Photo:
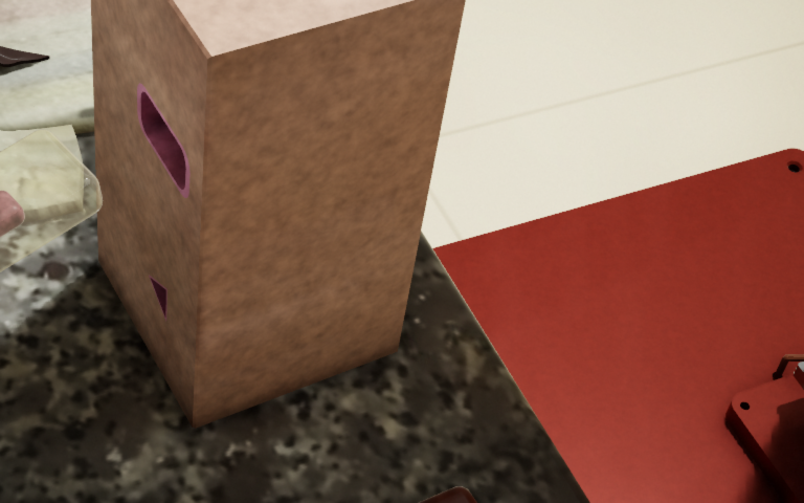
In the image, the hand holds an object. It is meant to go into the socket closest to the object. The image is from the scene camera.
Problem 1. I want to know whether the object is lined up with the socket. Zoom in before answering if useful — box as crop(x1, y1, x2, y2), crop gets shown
crop(0, 0, 330, 330)
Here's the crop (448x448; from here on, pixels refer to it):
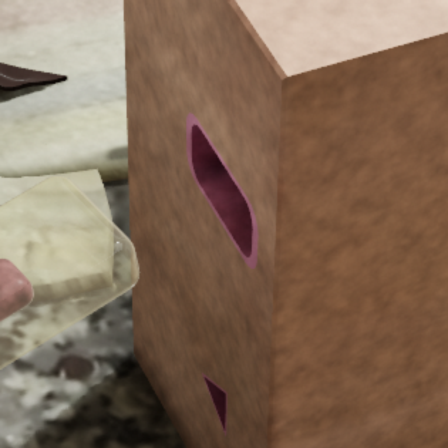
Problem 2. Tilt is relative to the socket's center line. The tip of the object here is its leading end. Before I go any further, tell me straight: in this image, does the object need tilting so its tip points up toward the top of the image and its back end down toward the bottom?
No
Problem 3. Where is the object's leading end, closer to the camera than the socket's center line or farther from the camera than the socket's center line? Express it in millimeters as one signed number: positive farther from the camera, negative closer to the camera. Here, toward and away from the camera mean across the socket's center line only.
-2.7
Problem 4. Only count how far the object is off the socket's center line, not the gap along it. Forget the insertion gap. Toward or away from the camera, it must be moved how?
Away from the camera
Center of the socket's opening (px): [221, 190]
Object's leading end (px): [105, 223]
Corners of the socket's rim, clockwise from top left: [191, 114], [253, 211], [251, 266], [191, 170]
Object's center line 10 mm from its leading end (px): [46, 259]
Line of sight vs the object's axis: 75°
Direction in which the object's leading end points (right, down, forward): [0.76, -0.52, 0.39]
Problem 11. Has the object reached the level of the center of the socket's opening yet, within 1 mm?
No
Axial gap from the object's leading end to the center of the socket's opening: 18.6 mm
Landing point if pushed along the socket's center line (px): [226, 187]
